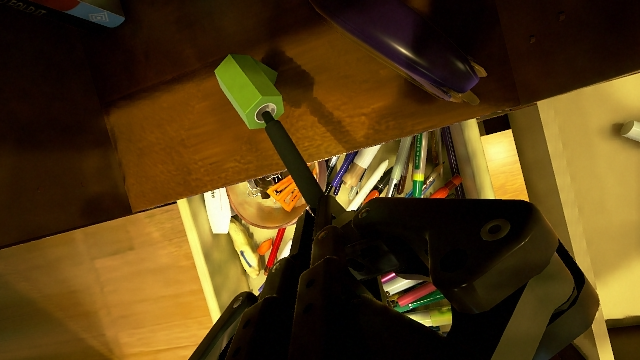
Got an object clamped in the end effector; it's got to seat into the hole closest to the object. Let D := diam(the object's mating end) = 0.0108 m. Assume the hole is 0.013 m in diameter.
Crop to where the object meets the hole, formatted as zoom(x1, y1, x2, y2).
zoom(220, 80, 320, 180)
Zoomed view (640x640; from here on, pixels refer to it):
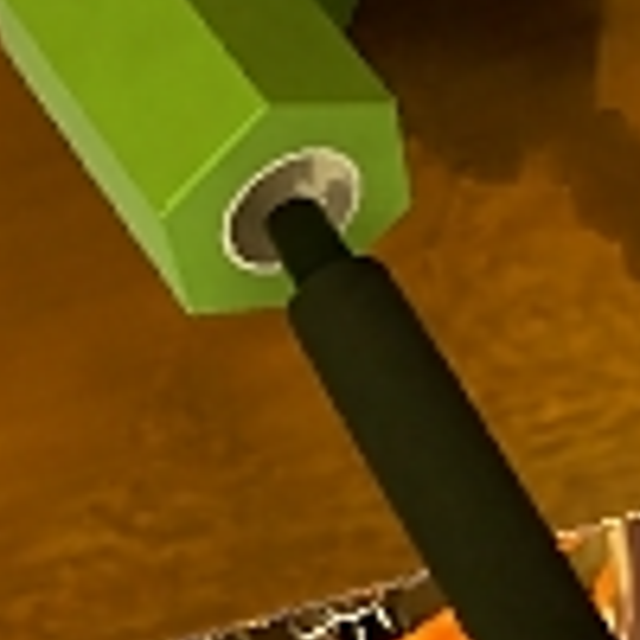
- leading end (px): [292, 217]
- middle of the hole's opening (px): [292, 211]
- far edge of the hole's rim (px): [318, 247]
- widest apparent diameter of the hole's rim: 141 px
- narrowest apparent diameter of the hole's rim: 90 px
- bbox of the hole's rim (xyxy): [229, 155, 354, 266]
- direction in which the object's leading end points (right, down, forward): [-0.48, -0.78, 0.39]
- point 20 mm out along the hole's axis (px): [403, 359]
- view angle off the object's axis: 52°
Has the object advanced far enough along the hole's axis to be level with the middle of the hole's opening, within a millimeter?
yes
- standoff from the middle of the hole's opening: 0.5 mm
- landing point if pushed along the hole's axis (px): [289, 213]
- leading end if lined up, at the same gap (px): [295, 215]
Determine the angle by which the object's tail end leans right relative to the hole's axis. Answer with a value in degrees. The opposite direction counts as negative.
-5
